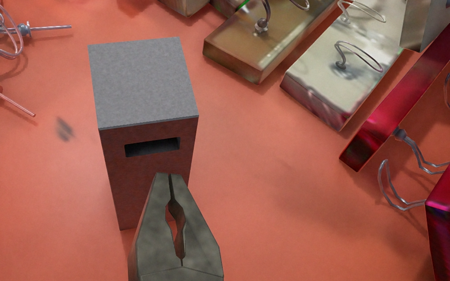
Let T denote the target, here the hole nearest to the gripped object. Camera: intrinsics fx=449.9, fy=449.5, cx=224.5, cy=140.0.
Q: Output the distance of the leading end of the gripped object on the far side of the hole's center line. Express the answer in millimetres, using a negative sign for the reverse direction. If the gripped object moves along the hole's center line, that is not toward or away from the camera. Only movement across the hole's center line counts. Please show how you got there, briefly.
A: Leading end at (166,176), hole at (152,147)
Gap along the axis ≈ 12.5 mm
Pushed straight in, it lands at (160,143)
Its miss has a component of 2.3 px to the near side
Scale that way ≈ 1.4 px/mm
Offset = 2.3 / 1.4 = 1.6 mm
Final answer: -1.6

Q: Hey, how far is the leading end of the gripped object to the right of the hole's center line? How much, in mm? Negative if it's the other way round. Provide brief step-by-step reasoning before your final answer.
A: Leading end at (166,176), hole at (152,147)
Gap along the axis ≈ 12.5 mm
Pushed straight in, it lands at (160,143)
Its miss has a component of 8.0 px right
Scale that way ≈ 3.0 px/mm
Offset = 8.0 / 3.0 = 2.7 mm
Final answer: 2.7

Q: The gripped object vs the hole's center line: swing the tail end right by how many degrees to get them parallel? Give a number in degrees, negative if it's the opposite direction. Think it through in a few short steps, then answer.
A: Leading end at (166,176)
20 mm back along its center line: (172,231)
If it were straight, that would be at (178,235)
The difference has a component of 5.9 px left
At about 3.37 px/mm, that's 5.9 / 3.37 = 1.8 mm
Its tail end leans asin(1.8 / 20) = 5° that way, so its leading end points right
Final answer: 5

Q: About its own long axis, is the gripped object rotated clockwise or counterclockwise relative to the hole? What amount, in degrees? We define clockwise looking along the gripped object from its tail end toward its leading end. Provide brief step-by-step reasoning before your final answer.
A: Across its leading end, its midline runs from (153,175) to (180,178)
Matched to the hole, that would run from (152,177) to (180,175)
So it's rolled about 18° clockwise
Final answer: clockwise, 18°

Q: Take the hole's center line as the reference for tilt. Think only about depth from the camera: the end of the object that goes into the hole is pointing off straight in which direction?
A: Away from the camera

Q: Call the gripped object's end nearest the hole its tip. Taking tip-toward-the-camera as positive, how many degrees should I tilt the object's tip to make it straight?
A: 11 degrees

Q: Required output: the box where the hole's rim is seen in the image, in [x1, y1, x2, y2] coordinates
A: [124, 136, 180, 157]

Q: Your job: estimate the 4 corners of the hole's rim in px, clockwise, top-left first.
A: (124,144), (180,136), (179,149), (125,157)

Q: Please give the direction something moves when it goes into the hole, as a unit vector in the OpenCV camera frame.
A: [-0.24, -0.86, 0.45]

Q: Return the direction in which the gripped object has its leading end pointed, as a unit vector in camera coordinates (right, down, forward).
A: [-0.16, -0.76, 0.63]

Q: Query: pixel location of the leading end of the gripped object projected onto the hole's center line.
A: (159,180)
